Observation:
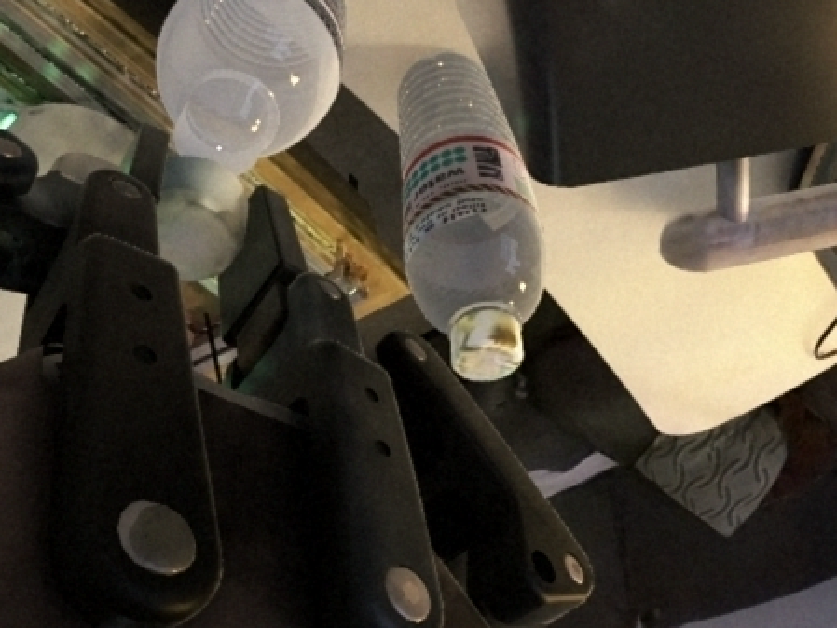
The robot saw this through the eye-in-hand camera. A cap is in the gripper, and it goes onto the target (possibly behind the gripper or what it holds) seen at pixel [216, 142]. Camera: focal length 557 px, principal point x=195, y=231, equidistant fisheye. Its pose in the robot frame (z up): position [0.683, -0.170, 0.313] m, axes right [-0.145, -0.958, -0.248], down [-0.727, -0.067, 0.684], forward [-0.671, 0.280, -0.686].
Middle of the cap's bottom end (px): x=191, y=203
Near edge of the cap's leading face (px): x=208, y=159
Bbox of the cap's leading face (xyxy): [136, 155, 248, 245]
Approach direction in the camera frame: [0.25, -0.68, 0.69]
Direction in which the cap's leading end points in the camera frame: [0.15, -0.66, 0.74]
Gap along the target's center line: 23 mm
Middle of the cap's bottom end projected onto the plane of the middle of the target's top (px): x=213, y=146
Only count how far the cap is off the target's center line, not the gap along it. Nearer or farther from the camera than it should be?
farther
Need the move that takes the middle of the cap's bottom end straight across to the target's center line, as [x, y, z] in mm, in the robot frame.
[1.4, -0.9, 0.0]
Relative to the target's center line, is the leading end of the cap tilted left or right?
Left
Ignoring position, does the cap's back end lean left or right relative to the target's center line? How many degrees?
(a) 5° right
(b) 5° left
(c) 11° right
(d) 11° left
a
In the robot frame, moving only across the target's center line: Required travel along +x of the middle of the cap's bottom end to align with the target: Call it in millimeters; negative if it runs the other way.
1
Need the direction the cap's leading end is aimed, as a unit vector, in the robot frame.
[-0.04, 0.11, -0.99]
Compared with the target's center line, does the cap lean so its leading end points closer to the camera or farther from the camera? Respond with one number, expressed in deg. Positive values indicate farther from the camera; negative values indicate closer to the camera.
5
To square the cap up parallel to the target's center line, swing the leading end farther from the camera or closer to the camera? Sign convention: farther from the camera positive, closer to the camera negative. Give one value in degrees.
-5
